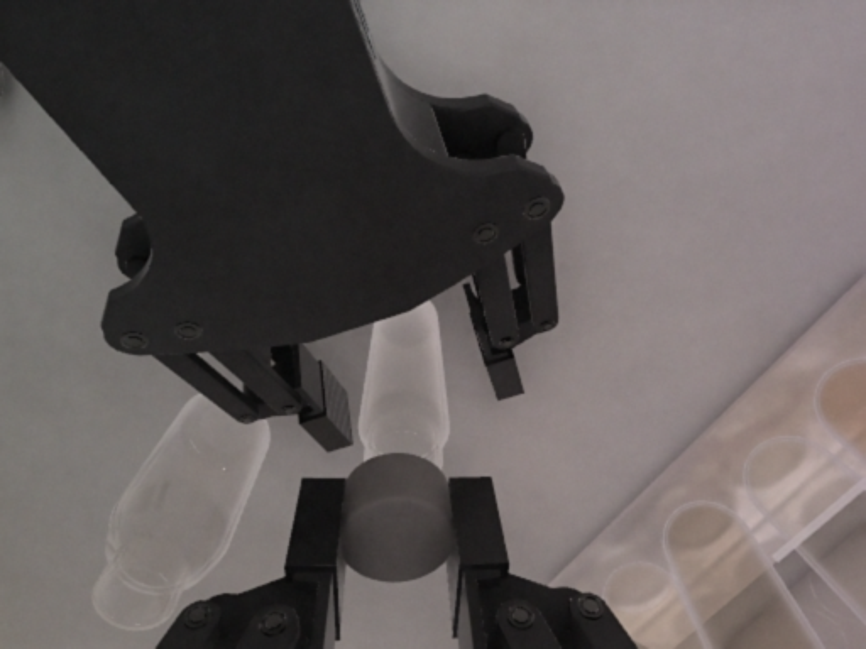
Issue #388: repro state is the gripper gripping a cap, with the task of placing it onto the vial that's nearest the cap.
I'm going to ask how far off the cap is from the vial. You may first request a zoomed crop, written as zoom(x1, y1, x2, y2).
zoom(320, 400, 490, 570)
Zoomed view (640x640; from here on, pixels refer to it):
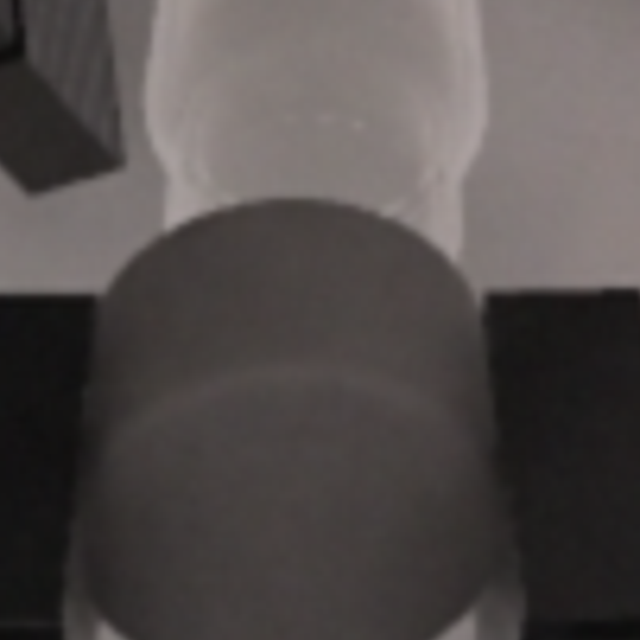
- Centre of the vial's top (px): [314, 244]
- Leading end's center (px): [286, 351]
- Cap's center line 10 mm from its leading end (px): [286, 504]
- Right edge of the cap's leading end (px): [488, 350]
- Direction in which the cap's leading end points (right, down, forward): [-0.05, -0.45, 0.89]
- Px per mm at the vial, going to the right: 18.5
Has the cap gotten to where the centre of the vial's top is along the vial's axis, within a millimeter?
No
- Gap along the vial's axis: 8 mm
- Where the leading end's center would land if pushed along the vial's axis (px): [290, 248]
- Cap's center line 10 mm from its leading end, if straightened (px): [282, 494]
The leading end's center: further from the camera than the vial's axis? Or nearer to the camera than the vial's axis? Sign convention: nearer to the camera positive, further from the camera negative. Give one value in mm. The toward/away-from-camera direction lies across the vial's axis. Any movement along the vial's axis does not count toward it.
0
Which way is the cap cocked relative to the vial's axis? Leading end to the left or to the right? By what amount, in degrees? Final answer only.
Left, 1°
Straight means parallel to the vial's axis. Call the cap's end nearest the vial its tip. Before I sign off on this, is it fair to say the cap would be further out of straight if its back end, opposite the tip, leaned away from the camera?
Yes
